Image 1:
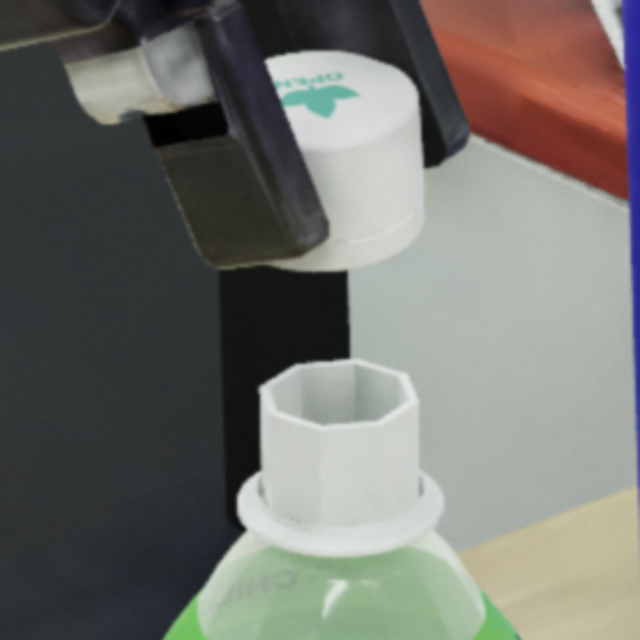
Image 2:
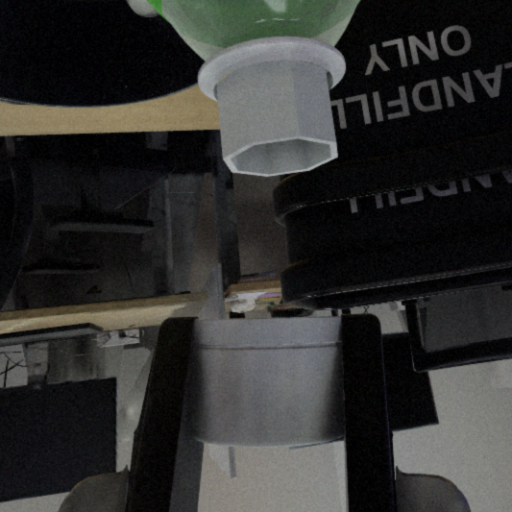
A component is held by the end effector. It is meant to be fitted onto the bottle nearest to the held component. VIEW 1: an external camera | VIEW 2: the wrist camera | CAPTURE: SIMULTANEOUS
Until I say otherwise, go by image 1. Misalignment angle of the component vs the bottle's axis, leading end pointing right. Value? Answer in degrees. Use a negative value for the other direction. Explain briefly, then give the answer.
Leading end at (323, 220)
20 mm back along its center line: (318, 100)
If it were straight, that would be at (321, 93)
The difference has a component of 3.3 px left
At about 6.92 px/mm, that's 3.3 / 6.92 = 0.5 mm
Its back end leans asin(0.5 / 20) = 1° that way, so its leading end points right
Final answer: +1
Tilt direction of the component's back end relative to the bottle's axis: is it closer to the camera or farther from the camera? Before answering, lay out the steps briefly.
Leading end at (323, 220)
20 mm back along its center line: (318, 100)
If it were straight, that would be at (321, 93)
The difference has a component of 6.1 px closer to the camera
At about 2.51 px/mm, that's 6.1 / 2.51 = 2.4 mm
Its back end leans asin(2.4 / 20) = 7° that way, so its leading end points farther from the camera
Final answer: Closer
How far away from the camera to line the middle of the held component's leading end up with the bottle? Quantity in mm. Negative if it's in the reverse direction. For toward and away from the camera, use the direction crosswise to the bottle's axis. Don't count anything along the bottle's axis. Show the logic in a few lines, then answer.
Image 1: leading end at (323, 220), bottle at (338, 394)
Image 2: leading end at (271, 317), bottle at (281, 158)
Let g be the gap along the axis, d the offset away from image 1's camera, and s the offset to the right in image 1
s ≈ -2.0 mm
In image 1 it looks 25.6 mm out along the axis: 0.9 g + 0.44 d = 25.6
In image 2 it looks -5.6 mm across the axis (right is positive): 0.76 d + 0.65 s = -5.6
Solving: g = 31.2 mm, d = -5.7 mm
Final answer: +5.7
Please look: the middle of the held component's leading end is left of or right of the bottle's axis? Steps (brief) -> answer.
Leading end at (323, 220), bottle at (338, 394)
Gap along the axis ≈ 31.4 mm
Pushed straight on, it lands at (325, 410)
Its miss has a component of 13.1 px left
Scale that way ≈ 6.55 px/mm
Offset = 13.1 / 6.55 = 2.0 mm
Final answer: Left
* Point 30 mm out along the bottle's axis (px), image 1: (336, 213)
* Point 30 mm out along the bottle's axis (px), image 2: (299, 305)
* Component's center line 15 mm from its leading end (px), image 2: (271, 399)
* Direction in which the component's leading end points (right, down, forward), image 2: [-0.02, -0.96, 0.27]
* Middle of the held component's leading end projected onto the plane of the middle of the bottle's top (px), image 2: (255, 164)
